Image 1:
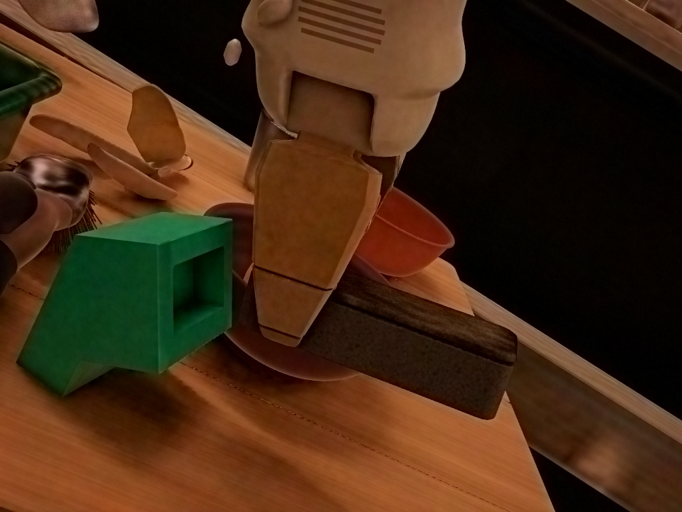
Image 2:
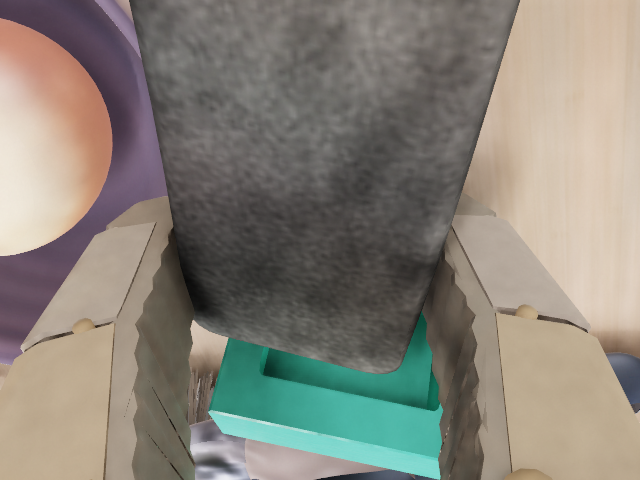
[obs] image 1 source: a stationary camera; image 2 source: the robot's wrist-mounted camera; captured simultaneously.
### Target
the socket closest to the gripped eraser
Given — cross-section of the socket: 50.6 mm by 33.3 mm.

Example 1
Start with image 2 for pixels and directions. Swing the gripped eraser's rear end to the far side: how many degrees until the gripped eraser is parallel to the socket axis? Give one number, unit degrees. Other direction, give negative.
-14

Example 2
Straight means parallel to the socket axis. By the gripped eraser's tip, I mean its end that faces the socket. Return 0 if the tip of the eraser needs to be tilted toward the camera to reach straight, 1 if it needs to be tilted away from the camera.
1

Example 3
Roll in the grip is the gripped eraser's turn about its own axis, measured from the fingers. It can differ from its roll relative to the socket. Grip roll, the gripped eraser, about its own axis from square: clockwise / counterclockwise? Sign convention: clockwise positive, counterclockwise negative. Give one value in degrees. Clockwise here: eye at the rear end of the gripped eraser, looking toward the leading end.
16

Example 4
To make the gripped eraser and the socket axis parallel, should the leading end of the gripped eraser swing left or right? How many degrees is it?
4° left

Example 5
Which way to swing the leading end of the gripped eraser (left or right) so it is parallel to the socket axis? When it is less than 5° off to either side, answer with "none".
none

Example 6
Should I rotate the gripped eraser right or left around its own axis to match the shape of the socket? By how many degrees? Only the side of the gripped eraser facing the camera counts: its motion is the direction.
4° right

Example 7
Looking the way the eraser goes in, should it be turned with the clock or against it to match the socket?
Against it

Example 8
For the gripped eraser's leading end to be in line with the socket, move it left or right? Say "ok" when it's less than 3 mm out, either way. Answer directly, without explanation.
Right

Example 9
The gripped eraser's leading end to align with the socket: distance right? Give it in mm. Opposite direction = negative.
15
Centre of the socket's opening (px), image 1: [200, 288]
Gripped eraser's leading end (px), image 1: [259, 282]
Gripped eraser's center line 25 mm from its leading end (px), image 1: [305, 300]
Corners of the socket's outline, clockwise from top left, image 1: [172, 266], [224, 245], [223, 307], [173, 336]
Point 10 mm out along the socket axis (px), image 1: [218, 290]
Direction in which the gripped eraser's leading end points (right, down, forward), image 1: [-0.93, -0.33, 0.18]
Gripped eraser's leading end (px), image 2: [308, 302]
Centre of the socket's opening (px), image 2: [357, 334]
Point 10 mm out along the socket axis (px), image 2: [362, 324]
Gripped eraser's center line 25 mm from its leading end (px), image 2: [313, 235]
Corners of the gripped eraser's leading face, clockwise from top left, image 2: [246, 236], [404, 273], [383, 380], [202, 334]
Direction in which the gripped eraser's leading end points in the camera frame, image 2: [-0.05, 0.65, 0.76]
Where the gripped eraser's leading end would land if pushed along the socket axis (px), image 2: [305, 331]
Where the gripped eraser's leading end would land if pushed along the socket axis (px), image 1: [214, 277]
